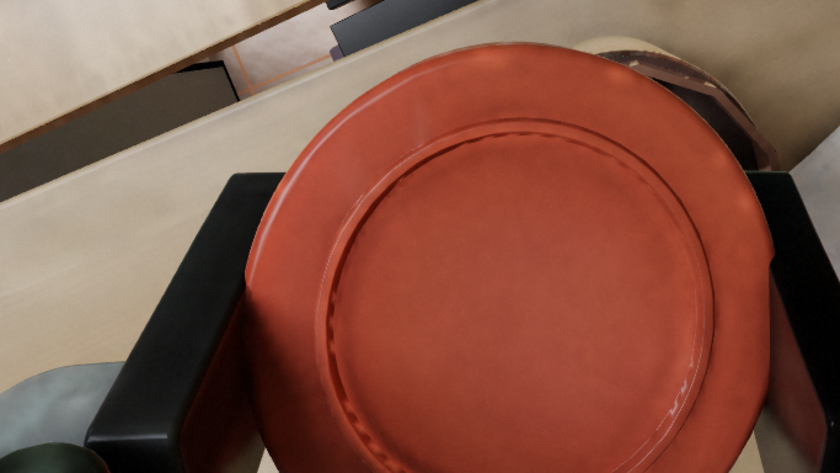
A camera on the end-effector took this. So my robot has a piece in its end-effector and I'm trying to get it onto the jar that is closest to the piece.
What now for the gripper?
Swing the piece's back end 7° left and 4° down in the image, pivoting on its leading end. Move the piece 16 mm right and 1 mm down in the image. Then guide it straight on.
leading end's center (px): [512, 274]
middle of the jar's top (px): [633, 224]
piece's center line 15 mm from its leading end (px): [514, 310]
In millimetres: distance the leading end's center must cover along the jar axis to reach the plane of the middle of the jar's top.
Unclear when looking along the axis: probably 22 to 36 mm. A look from the side would help.
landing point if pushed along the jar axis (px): [533, 214]
